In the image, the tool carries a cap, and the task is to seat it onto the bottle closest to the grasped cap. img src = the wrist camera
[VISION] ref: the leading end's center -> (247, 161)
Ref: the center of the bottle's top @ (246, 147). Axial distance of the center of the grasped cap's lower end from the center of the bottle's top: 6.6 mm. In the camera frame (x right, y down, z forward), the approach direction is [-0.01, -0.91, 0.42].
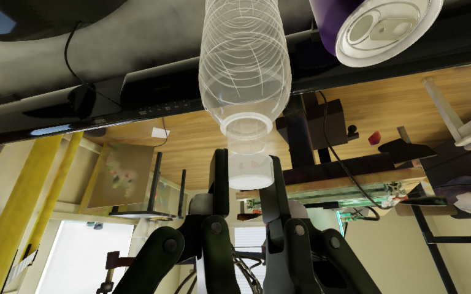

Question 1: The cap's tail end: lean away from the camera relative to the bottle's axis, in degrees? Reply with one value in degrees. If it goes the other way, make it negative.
-2.0
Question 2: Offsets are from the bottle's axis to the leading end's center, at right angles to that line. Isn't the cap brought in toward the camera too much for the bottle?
No
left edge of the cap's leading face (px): (223, 162)
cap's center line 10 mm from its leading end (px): (248, 178)
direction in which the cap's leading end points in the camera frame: [-0.01, -0.89, 0.45]
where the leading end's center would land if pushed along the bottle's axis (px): (247, 151)
